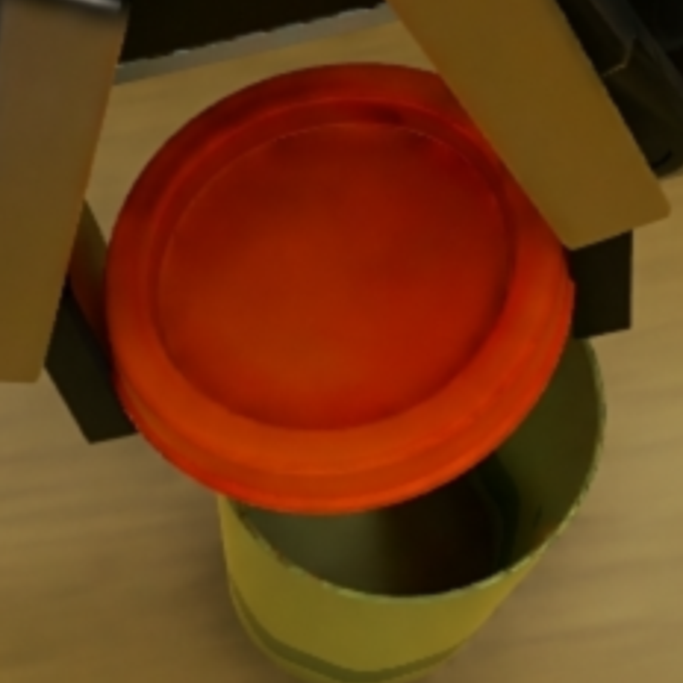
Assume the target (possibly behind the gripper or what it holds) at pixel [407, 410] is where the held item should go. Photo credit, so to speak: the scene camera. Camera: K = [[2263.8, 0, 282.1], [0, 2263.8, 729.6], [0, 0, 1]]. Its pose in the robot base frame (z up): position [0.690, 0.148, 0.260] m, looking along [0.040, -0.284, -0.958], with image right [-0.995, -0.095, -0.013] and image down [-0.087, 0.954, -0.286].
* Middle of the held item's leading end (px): (339, 295)
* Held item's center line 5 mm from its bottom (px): (334, 270)
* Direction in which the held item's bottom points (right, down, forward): [0.14, 0.35, 0.93]
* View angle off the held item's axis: 32.2 degrees
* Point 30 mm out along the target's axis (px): (419, 283)
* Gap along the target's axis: 1.15 cm
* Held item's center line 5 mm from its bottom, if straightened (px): (340, 272)
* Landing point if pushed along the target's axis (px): (338, 342)

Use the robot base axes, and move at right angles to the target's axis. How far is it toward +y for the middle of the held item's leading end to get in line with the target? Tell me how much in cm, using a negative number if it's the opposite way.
0.77

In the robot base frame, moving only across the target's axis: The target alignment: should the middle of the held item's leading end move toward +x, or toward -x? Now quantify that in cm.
0.85 cm -x

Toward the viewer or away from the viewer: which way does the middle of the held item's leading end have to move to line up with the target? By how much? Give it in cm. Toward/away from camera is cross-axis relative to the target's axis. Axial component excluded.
0.79 cm toward

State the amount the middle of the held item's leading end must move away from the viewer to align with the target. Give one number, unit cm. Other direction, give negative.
-0.79

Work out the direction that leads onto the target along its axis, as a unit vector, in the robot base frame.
[0.00, 0.00, -1.00]

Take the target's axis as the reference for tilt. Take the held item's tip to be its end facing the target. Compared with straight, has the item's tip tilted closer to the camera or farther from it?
Closer to the camera.

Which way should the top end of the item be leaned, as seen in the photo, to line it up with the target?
Right

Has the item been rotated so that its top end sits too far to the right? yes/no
no

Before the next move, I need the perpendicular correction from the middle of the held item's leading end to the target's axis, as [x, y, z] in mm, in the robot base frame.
[-8.5, 7.7, 0.0]
